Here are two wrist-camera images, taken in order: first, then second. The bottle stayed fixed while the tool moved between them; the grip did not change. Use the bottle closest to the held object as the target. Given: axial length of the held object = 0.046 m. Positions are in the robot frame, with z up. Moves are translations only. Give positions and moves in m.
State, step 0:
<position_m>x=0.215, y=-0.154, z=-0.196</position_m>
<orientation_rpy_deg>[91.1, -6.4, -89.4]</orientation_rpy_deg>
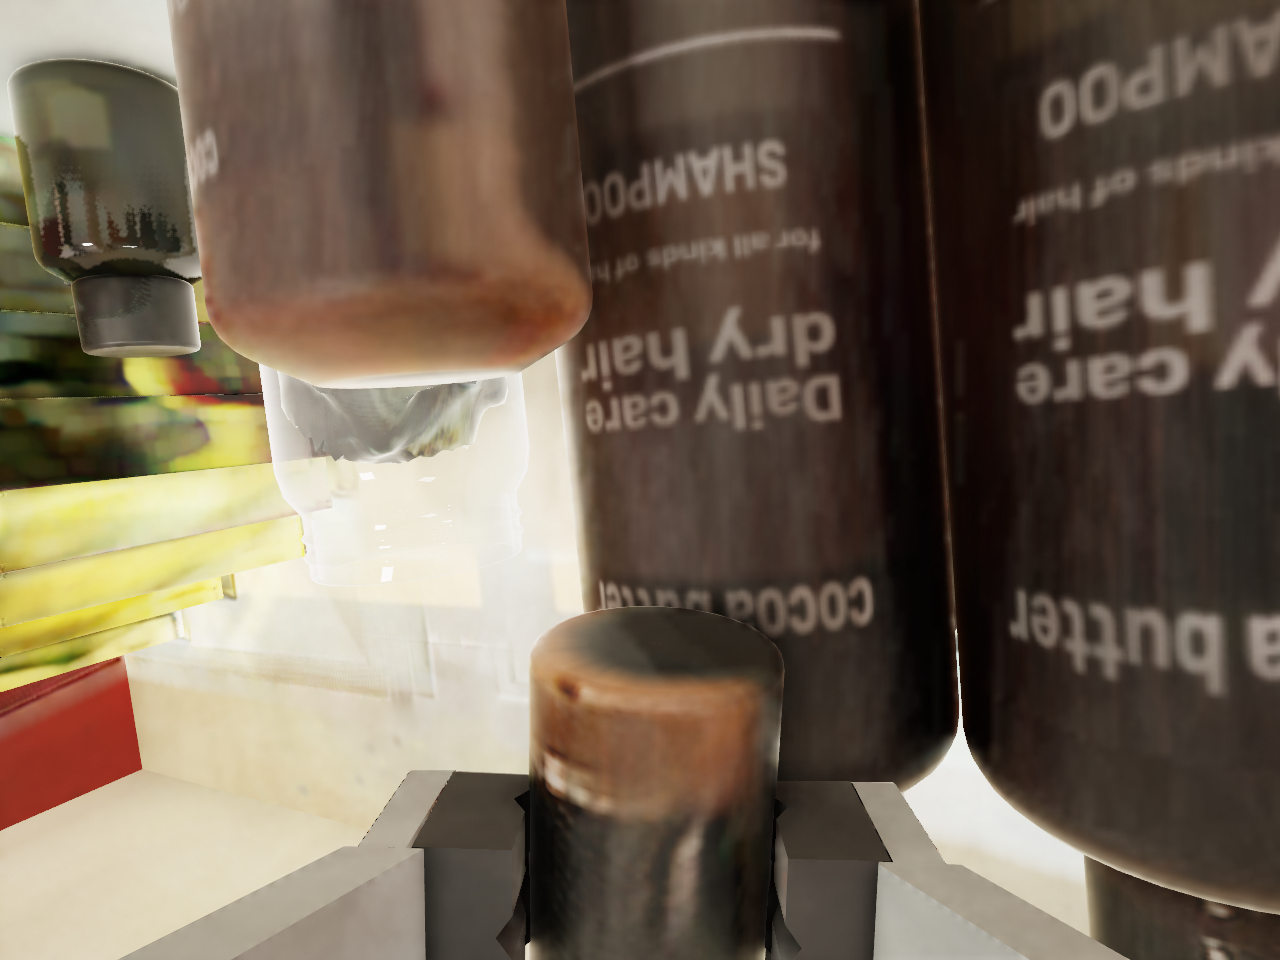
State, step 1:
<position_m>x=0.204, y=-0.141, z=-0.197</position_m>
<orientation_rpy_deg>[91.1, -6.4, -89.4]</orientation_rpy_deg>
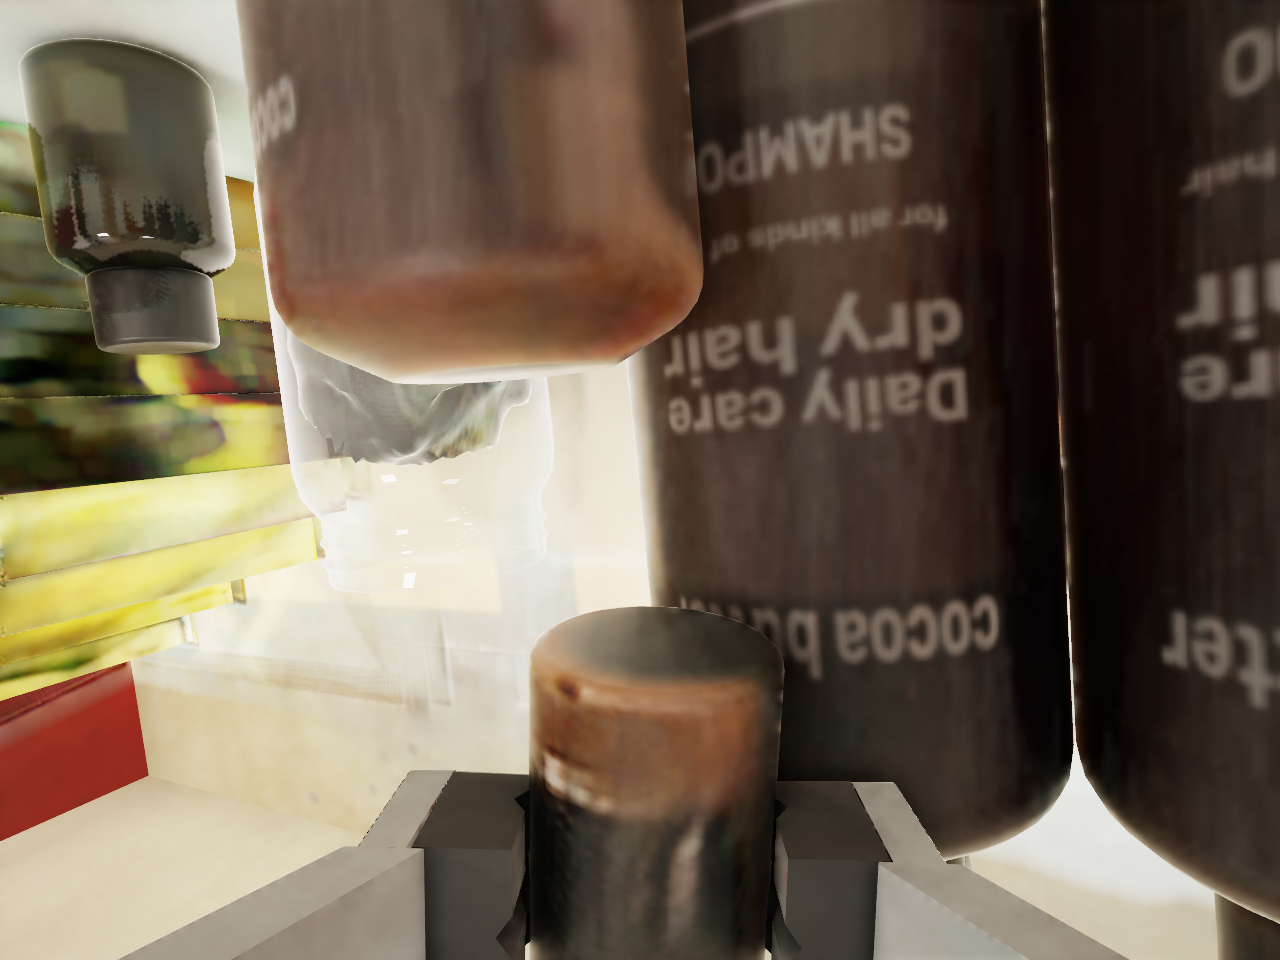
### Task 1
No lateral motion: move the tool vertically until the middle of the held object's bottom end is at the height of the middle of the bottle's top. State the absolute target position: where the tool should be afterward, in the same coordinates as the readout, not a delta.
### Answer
x=0.204, y=-0.141, z=-0.227

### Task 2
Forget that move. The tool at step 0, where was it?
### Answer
x=0.215, y=-0.154, z=-0.196

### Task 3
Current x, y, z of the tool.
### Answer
x=0.204, y=-0.141, z=-0.197
